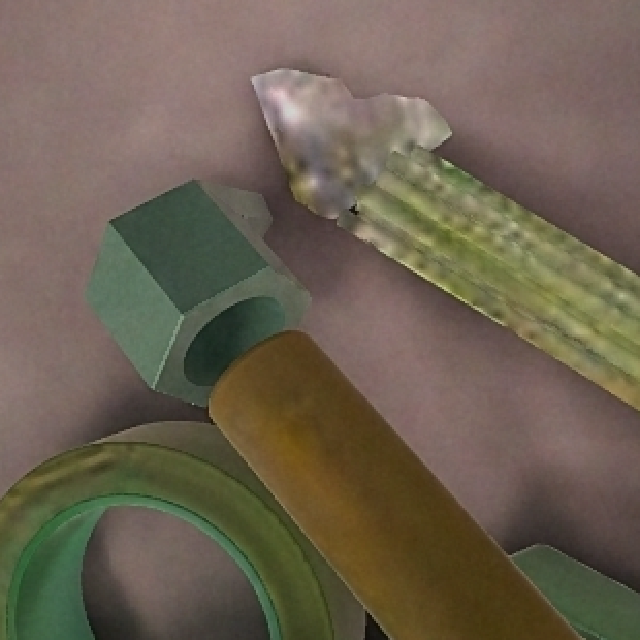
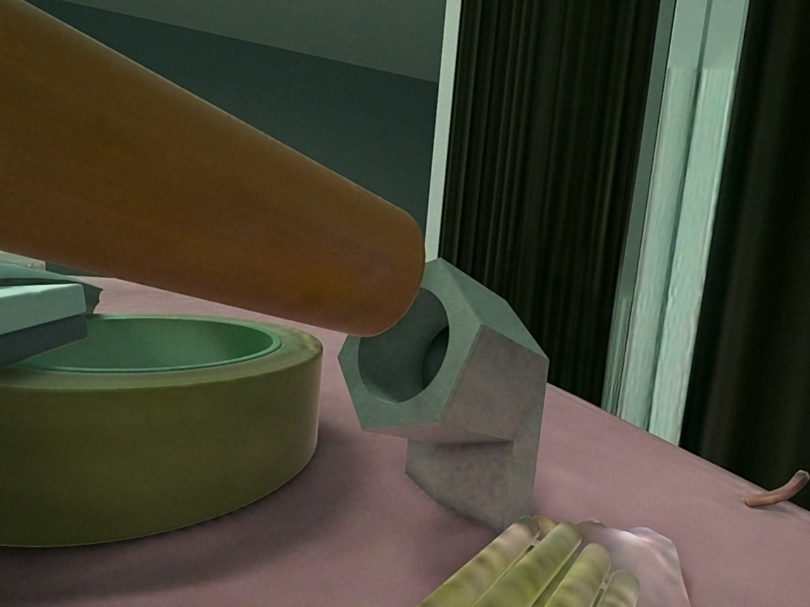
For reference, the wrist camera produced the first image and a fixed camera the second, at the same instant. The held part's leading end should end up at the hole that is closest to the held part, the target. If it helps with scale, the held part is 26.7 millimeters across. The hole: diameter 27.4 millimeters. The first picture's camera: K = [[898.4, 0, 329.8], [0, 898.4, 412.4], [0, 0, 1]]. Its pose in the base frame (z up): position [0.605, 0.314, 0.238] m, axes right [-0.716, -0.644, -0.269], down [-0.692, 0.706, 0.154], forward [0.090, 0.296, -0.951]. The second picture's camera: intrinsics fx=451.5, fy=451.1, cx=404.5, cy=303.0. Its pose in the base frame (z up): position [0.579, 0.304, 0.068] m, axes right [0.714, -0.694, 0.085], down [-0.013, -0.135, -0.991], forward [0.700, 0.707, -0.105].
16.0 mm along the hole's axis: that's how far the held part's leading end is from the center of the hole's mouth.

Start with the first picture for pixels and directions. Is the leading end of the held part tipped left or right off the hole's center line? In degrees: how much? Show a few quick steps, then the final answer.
Leading end at x=257, y=372
50 mm back along its center line: x=414, y=557
If it were straight, that would be at x=406, y=557
The difference has a component of 6.8 px right
At about 5.33 px/mm, that's 6.8 / 5.33 = 1.3 mm
Its tail end leans asin(1.3 / 50) = 1° that way, so its leading end points left
Answer: 1 degree left
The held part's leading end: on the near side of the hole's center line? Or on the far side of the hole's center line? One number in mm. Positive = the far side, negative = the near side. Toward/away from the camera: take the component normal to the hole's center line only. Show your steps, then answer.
The first picture: leading end at x=257, y=372, hole at x=235, y=342
The second picture: leading end at x=379, y=273, hole at x=400, y=342
Let g be the gap along the axis, d the offset away from the first picture's camera, and s the offset to the right in the first picture
s ≈ -0.4 mm
In the first picture it looks 7.6 mm out along the axis: 0.86 g + 0.52 d = 7.6
In the second picture it looks -11.4 mm across the axis (down is positive): 0.96 d + 0.29 s = -11.4
Solving: g = 15.9 mm, d = -11.8 mm
Answer: -11.8
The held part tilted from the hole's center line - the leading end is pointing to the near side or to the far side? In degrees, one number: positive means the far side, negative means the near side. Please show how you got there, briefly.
If it were straight, the held part would be seen about 61° from end-on
It's seen about 66° from end-on
Its tail end leans 66 - 61 = 5° to the far side, so its leading end points to the near side
Answer: -5
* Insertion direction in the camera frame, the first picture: [-0.59, -0.70, 0.40]
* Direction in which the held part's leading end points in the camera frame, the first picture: [-0.62, -0.71, 0.32]
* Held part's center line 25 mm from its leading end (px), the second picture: x=269, y=230
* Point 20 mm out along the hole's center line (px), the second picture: x=334, y=316
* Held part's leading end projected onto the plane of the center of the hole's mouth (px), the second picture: x=427, y=299
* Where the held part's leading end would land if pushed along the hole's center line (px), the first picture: x=216, y=321
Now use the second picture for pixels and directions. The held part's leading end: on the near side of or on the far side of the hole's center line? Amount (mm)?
2.1 mm to the near side
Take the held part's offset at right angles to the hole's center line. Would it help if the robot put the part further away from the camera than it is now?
Yes
